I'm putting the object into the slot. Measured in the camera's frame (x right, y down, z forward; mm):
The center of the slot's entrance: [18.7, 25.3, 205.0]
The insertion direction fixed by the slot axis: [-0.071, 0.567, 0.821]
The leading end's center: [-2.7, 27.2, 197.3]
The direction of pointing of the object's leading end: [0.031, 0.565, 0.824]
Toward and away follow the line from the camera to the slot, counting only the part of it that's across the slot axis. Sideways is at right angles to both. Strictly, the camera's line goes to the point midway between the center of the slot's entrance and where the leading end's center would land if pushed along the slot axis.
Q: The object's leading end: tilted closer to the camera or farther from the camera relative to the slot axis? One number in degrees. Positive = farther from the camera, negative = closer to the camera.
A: 1
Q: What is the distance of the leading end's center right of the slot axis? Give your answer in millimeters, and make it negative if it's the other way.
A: -20
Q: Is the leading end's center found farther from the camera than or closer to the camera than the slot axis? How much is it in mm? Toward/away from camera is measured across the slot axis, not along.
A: 11 mm closer
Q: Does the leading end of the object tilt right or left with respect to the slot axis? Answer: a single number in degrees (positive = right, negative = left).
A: 6
